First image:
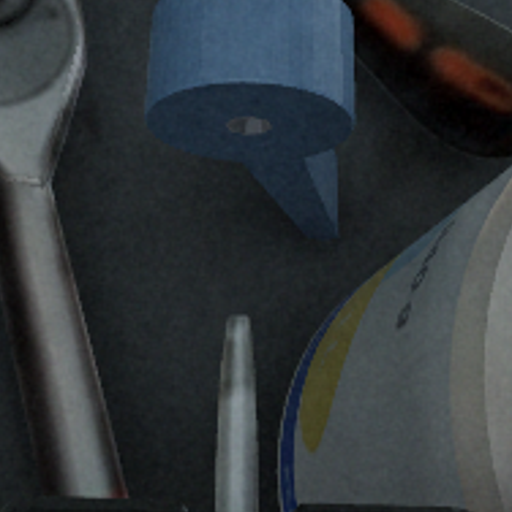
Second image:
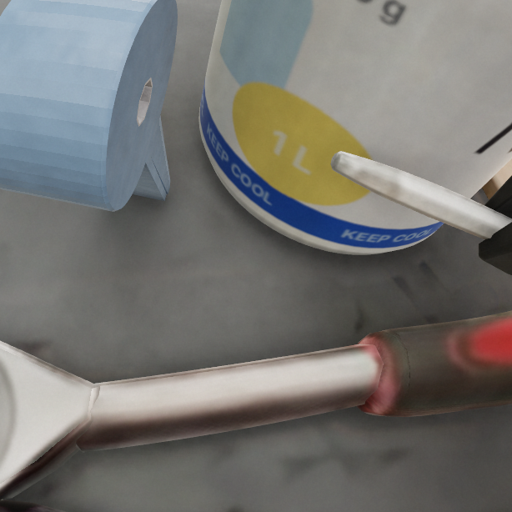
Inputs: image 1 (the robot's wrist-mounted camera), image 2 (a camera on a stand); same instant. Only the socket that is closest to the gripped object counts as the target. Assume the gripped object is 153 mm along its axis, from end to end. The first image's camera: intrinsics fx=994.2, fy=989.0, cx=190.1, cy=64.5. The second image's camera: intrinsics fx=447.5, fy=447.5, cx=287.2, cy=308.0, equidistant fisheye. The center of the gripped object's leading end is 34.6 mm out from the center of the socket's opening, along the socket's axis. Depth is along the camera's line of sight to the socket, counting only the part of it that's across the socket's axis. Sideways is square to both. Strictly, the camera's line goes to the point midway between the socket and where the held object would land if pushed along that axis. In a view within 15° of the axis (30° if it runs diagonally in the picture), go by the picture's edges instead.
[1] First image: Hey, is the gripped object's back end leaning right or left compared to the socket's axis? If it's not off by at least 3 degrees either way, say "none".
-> none
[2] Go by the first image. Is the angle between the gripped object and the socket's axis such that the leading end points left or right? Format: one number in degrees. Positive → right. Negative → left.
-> -1
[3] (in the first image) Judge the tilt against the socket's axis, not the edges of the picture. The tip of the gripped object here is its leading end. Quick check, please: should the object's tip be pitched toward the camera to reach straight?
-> No
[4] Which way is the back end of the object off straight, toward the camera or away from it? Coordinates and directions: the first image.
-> Away from the camera, by 9°.
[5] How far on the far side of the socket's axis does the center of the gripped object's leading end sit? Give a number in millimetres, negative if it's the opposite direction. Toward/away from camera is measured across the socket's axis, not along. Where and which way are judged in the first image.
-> 2
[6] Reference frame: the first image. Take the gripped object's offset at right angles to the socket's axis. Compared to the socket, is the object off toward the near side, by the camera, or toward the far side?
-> Toward the far side, 2 mm.
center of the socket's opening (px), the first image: [248, 125]
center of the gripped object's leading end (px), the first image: [238, 314]
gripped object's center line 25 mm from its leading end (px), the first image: [236, 469]
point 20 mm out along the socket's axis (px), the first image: [245, 229]
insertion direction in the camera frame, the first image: [0.05, -0.90, 0.44]
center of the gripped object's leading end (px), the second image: [334, 159]
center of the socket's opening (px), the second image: [144, 101]
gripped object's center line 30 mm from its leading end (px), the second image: [458, 213]
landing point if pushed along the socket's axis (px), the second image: [143, 112]
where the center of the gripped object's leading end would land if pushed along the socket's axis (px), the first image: [244, 129]
